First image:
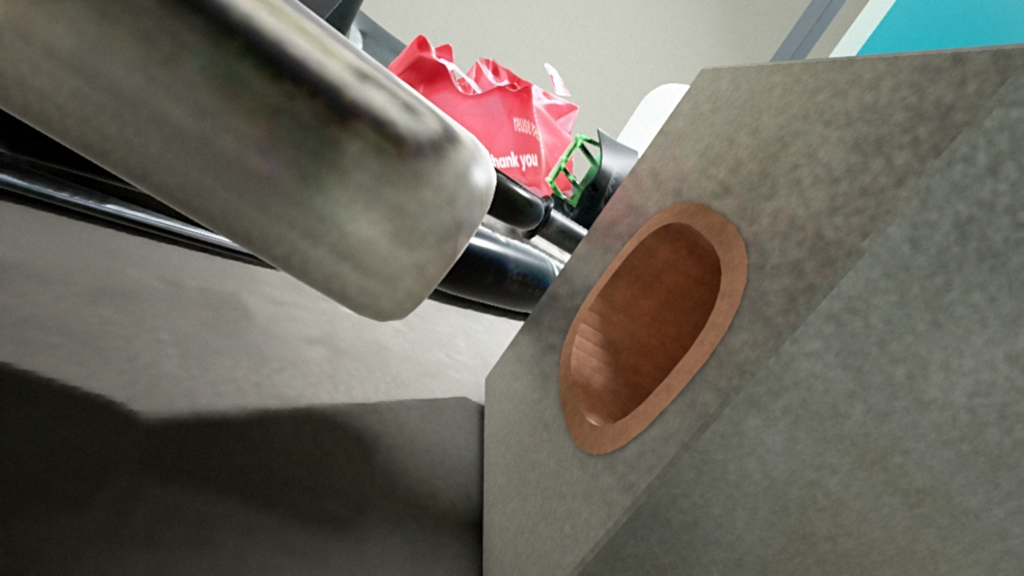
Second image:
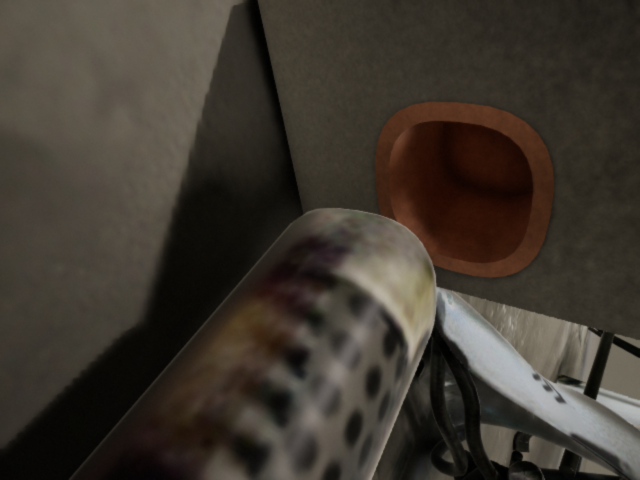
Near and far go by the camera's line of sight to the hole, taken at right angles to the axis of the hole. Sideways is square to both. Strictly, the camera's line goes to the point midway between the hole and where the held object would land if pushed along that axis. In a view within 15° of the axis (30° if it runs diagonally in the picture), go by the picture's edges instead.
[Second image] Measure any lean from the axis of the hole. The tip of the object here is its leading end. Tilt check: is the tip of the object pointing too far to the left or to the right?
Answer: left

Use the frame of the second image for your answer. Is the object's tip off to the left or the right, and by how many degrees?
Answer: The left, 6°

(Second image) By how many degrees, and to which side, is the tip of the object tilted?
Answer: 6° to the left

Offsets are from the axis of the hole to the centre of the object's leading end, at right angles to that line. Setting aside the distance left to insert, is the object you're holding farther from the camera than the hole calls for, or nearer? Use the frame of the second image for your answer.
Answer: Farther

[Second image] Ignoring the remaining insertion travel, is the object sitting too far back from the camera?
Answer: Yes.

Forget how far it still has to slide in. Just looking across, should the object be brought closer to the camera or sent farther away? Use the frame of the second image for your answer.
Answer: closer

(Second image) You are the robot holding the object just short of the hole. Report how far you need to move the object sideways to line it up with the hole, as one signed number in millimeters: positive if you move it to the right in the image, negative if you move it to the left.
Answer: +5 mm
